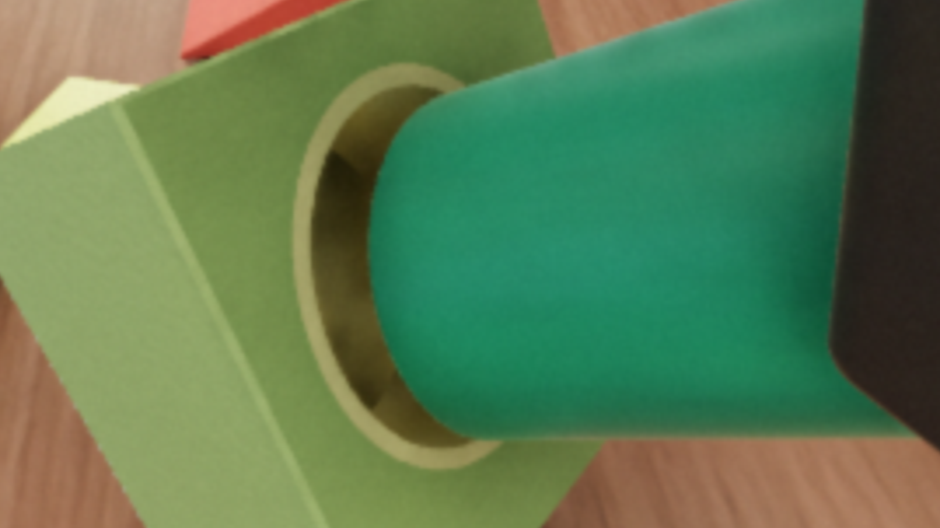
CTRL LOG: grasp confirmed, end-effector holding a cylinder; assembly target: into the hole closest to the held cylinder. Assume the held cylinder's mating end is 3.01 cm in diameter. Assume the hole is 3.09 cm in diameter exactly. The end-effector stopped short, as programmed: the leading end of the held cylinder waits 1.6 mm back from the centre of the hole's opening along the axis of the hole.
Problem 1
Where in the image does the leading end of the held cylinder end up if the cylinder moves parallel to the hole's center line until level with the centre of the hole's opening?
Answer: (465, 271)
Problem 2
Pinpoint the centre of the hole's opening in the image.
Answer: (442, 269)
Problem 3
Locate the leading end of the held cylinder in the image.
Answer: (479, 269)
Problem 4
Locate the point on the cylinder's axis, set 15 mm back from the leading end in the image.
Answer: (638, 248)
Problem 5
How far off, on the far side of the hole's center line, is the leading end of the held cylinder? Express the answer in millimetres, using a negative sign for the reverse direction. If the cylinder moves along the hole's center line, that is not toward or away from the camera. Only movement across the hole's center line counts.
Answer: 3
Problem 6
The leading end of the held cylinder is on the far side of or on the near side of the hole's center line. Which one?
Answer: Far side
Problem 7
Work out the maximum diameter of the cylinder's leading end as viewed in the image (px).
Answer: 346
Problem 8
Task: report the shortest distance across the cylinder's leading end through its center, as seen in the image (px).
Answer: 204
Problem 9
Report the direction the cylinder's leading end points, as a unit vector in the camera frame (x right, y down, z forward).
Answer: [-0.74, 0.02, 0.67]
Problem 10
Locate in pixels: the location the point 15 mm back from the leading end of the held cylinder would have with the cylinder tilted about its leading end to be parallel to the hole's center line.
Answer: (637, 247)
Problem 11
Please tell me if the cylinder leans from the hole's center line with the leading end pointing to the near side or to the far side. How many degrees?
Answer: 0.8° to the near side
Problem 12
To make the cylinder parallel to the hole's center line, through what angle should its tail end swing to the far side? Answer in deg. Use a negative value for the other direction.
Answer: -0.8
